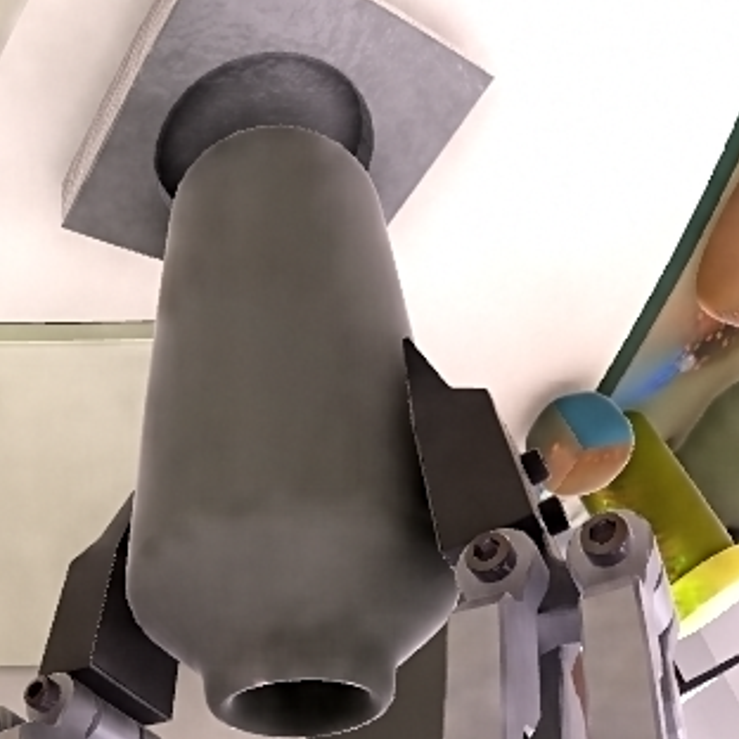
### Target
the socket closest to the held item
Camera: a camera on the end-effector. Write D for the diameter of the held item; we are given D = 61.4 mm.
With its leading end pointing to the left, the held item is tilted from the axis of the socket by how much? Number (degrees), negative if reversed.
-9

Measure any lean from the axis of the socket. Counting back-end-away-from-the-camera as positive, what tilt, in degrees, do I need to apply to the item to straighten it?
11 degrees

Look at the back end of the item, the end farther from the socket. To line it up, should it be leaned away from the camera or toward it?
Away

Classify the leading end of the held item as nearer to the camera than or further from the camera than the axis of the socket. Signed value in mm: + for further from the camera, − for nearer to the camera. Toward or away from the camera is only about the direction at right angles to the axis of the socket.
15

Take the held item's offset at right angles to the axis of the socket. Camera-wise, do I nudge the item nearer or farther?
nearer
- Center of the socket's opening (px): x=267, y=157
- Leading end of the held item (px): x=276, y=220
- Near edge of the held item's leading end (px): x=239, y=129
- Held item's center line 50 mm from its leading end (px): x=281, y=320
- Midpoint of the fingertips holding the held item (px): x=286, y=402
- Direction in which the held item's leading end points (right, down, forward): [-0.02, -0.51, 0.86]
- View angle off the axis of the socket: 32 degrees
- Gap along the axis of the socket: 10 mm
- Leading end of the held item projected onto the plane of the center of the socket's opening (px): x=268, y=202
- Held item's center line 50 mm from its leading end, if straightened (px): x=324, y=334
